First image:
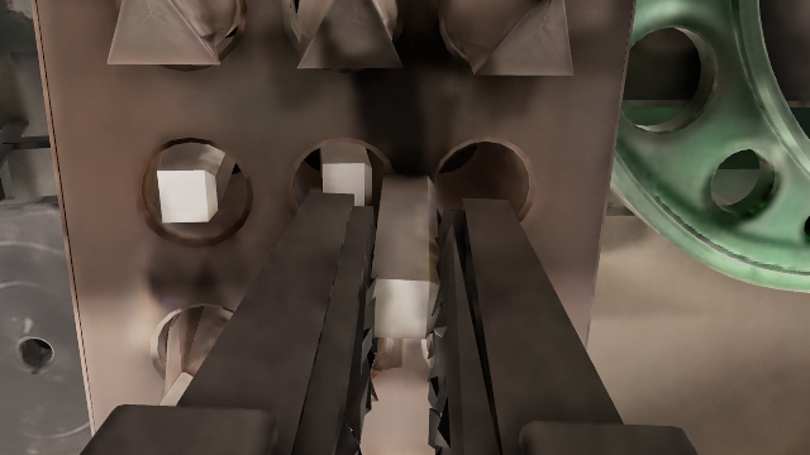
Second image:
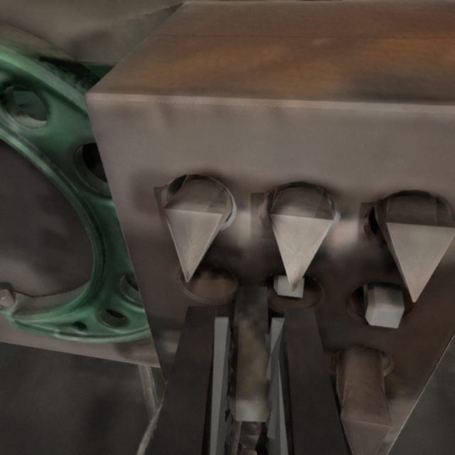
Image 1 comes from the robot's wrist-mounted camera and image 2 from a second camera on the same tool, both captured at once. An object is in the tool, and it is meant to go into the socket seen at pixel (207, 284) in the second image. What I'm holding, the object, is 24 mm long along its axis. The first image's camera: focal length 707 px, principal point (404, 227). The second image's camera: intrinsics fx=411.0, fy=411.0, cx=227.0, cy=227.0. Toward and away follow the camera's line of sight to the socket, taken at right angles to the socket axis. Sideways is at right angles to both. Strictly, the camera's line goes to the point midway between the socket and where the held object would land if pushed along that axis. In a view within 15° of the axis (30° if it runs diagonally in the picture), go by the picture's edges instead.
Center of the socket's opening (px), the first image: (483, 190)
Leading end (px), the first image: (408, 197)
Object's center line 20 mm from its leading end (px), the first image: (404, 288)
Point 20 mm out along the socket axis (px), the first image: (532, 252)
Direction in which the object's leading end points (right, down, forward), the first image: [0.02, -0.45, 0.89]
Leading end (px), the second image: (251, 297)
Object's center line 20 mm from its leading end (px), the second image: (249, 388)
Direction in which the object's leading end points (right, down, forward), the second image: [0.06, -0.57, 0.82]
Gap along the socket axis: 2 mm
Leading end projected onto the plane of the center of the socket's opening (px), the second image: (252, 289)
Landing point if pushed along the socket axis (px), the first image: (406, 192)
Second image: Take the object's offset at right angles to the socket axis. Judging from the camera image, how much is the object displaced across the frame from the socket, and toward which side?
9 mm toward the right
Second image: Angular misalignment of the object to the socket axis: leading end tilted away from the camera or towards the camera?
Away
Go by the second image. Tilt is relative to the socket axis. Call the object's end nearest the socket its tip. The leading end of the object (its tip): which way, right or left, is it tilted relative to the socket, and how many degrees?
Left, 7°
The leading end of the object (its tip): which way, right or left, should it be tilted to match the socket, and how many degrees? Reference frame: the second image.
Right, 7°
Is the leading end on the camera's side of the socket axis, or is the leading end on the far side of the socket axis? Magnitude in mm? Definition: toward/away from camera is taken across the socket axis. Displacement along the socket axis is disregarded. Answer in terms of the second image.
Camera's side, 2 mm
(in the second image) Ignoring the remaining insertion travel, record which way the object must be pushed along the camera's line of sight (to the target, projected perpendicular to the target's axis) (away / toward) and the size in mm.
Away, 2 mm
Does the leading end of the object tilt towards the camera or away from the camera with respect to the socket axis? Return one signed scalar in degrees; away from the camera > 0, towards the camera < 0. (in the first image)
-1
